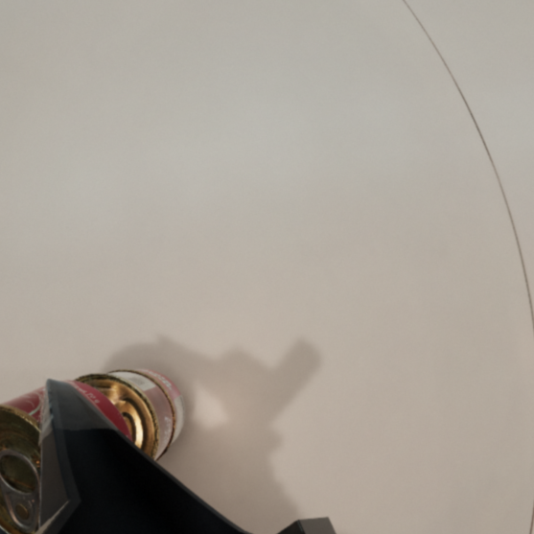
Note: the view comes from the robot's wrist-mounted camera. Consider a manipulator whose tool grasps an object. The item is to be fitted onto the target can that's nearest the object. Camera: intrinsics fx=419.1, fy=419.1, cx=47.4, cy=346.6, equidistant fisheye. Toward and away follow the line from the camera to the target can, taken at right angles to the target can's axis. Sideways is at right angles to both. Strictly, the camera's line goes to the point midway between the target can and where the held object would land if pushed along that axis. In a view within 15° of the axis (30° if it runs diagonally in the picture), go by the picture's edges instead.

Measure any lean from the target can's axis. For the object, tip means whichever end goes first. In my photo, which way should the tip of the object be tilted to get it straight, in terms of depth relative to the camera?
Away from the camera
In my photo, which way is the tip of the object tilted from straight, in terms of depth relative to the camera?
Toward the camera
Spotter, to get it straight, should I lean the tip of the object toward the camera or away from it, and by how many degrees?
Away from the camera, 17°
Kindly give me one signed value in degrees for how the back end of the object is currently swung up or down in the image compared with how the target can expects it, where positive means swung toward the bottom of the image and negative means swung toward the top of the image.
+4°
